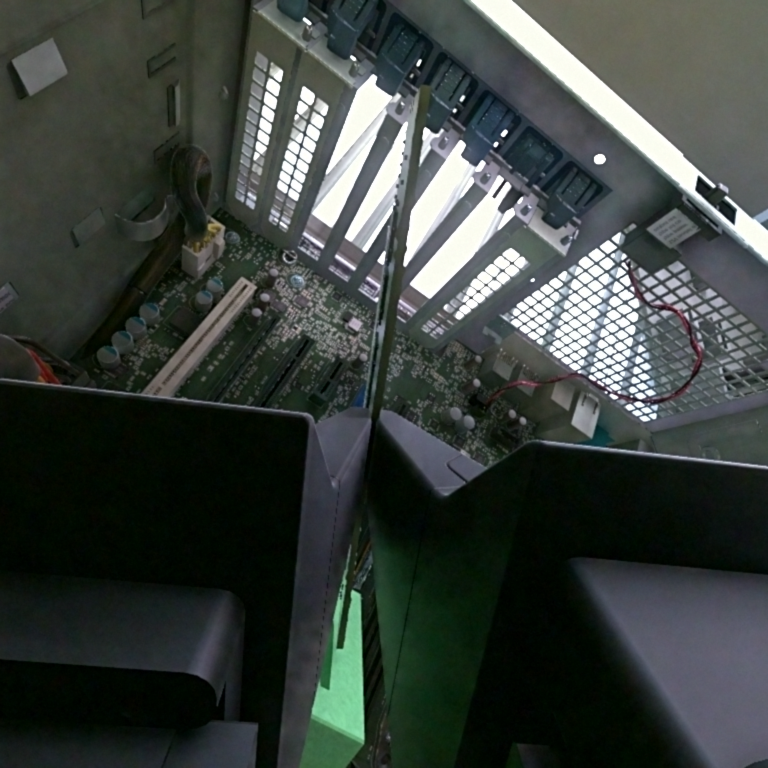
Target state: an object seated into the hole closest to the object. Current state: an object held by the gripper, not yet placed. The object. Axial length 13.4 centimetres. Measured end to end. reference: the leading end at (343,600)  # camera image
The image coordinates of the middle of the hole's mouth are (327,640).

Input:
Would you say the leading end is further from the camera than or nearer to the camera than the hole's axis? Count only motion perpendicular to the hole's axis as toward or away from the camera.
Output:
further

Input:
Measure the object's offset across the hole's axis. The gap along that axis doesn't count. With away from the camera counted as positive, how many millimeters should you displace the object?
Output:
-9.4 mm
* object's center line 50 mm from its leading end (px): (363,471)
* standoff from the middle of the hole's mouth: 7.1 mm

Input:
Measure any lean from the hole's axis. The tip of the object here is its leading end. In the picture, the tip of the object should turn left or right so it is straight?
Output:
left

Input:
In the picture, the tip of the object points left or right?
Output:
right
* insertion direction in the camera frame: [-0.57, 0.81, 0.12]
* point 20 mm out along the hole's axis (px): (366,588)
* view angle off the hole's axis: 55 deg

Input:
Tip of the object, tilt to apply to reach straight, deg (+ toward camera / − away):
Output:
26°

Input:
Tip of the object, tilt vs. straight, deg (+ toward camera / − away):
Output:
-26°
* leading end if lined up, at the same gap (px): (340,622)
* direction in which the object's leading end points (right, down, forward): [-0.14, 0.89, 0.44]
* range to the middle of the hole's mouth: 15.2 cm
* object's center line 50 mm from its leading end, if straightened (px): (437,473)
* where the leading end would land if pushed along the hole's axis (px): (330,618)
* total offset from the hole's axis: 9.9 mm
